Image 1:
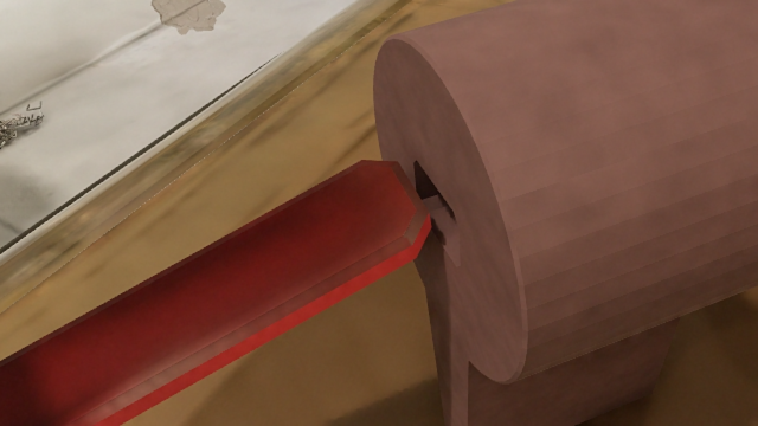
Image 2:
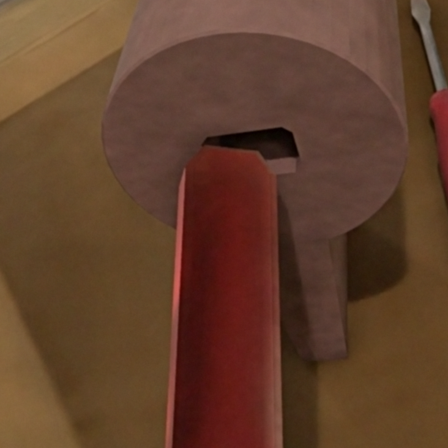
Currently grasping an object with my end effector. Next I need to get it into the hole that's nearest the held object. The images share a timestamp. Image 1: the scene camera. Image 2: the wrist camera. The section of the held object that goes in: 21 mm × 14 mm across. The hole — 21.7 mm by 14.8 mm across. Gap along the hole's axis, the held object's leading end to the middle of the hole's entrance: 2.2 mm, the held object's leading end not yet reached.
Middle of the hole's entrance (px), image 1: [436, 213]
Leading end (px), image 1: [415, 195]
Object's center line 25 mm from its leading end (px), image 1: [307, 254]
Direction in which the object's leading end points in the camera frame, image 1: [0.88, -0.48, 0.04]
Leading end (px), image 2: [227, 159]
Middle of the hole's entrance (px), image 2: [251, 154]
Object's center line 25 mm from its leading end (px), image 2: [225, 257]
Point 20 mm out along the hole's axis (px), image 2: [244, 219]
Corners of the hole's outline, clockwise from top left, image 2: [198, 138], [290, 125], [304, 171], [216, 181]
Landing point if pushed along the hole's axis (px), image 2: [228, 152]
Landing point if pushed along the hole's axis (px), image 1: [425, 191]

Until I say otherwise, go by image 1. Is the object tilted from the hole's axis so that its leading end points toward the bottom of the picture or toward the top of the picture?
Up

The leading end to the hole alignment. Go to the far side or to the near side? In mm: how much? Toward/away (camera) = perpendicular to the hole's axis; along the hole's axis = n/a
2.7 mm to the near side

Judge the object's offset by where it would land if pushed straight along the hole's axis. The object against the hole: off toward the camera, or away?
away

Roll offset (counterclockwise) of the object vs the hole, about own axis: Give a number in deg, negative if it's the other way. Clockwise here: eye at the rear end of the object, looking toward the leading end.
-27

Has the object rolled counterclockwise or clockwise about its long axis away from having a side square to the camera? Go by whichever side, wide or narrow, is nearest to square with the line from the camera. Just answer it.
Counterclockwise

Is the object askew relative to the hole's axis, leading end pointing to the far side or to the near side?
Near side

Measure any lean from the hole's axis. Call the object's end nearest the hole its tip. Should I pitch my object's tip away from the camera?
Yes.

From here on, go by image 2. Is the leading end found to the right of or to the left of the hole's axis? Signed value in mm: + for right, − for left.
-5.5

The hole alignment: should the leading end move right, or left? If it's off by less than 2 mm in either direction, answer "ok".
Right
